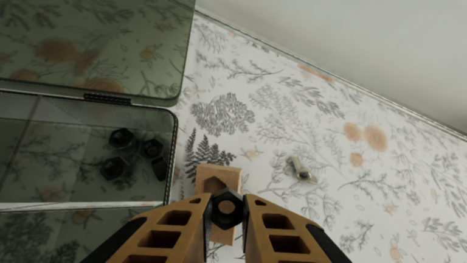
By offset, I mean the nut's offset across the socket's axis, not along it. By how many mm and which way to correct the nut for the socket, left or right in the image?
16 mm left
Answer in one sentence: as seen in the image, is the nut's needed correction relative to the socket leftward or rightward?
Its needed correction is leftward.
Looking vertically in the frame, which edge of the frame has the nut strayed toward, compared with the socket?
The top edge
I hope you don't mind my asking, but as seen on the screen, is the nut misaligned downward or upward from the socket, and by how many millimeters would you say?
Upward, 2 mm
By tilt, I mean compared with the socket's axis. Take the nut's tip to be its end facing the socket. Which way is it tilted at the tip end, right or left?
left
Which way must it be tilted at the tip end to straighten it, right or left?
right
